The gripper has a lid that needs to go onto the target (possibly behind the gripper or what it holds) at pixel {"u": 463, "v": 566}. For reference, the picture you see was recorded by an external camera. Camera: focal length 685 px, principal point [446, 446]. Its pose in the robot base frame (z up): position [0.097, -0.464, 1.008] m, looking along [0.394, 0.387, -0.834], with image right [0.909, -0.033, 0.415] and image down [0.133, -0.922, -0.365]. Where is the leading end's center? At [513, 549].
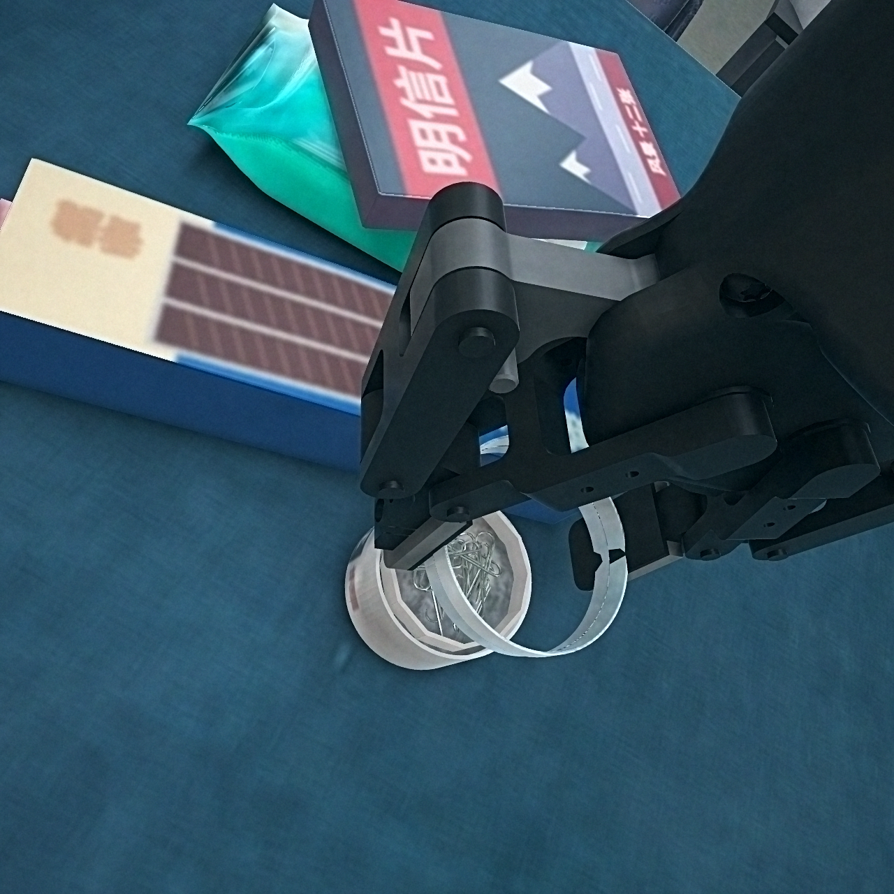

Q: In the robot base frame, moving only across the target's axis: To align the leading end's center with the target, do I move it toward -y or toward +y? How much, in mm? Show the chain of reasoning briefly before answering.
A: Move toward the bottom of the picture ≈ -2.0 mm, along [0.45, -0.89, 0.00]
Move away from the viewer ≈ 2.1 mm, along [0.89, 0.45, 0.00]
y: -2.0 × -0.89 + 2.1 × 0.45 = 2.7 mm
=> 2.7 mm +y
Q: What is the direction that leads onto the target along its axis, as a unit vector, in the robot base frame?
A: [0.00, 0.00, -1.00]
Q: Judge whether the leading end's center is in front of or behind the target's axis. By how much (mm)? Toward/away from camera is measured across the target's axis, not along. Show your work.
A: Leading end at [513, 549], target at [463, 566]
Gap along the axis ≈ 34.1 mm
Pushed straight on, it lands at [460, 575]
Its miss has a component of 5.7 px toward the viewer
Scale that way ≈ 2.74 px/mm
Offset = 5.7 / 2.74 = 2.1 mm
=> 2.1 mm in front
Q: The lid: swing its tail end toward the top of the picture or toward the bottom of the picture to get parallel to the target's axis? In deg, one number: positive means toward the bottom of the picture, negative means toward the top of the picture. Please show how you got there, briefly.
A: Leading end at [513, 549]
10 mm back along its center line: [534, 541]
If it were straight, that would be at [532, 540]
The difference has a component of 1.9 px toward the bottom of the picture
At about 3.82 px/mm, that's 1.9 / 3.82 = 0.5 mm
Its tail end leans asin(0.5 / 10) = 3° that way, so its leading end points toward the top of the picture
=> -3
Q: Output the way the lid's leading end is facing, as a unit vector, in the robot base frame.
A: [-0.06, 0.03, -1.00]
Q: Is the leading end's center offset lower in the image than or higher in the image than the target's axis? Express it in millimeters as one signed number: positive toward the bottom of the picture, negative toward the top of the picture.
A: 2.0
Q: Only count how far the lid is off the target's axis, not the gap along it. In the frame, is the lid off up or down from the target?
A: down
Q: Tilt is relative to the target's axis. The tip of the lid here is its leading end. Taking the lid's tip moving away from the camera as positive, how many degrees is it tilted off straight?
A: -2°
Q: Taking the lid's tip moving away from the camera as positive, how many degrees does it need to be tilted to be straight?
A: 2°
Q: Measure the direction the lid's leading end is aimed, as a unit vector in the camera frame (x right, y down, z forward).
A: [-0.47, 0.33, 0.82]
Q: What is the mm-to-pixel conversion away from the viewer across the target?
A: 2.7
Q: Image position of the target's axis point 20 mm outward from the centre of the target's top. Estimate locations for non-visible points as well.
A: [492, 552]
